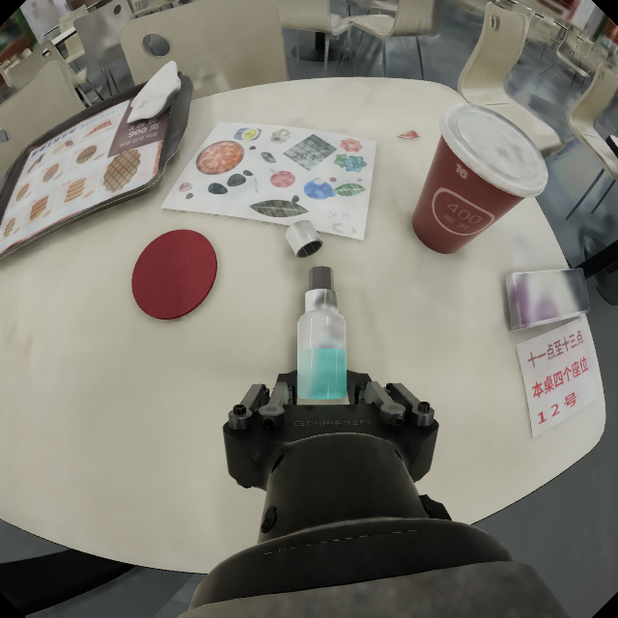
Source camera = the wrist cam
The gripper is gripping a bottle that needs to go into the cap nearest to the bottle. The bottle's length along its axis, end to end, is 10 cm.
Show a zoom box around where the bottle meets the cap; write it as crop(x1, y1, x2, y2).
crop(260, 210, 410, 360)
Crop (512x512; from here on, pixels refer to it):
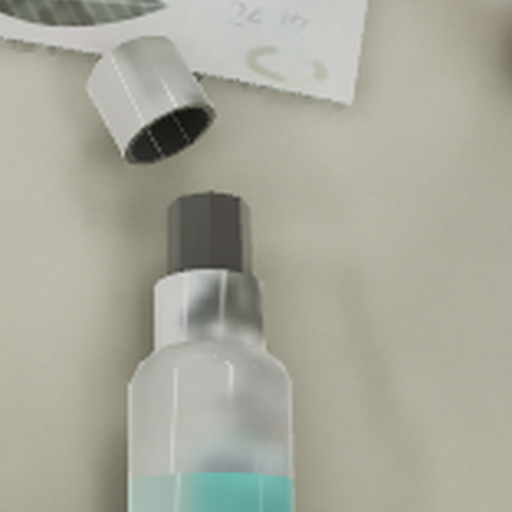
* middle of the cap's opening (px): (170, 134)
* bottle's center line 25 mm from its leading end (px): (209, 308)
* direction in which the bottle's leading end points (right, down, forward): [0.00, -0.97, 0.26]
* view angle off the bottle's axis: 67°
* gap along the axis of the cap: 21 mm
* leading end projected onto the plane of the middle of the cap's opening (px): (167, 136)
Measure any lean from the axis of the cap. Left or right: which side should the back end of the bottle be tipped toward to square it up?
Right
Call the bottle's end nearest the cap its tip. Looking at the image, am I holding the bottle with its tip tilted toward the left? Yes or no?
No
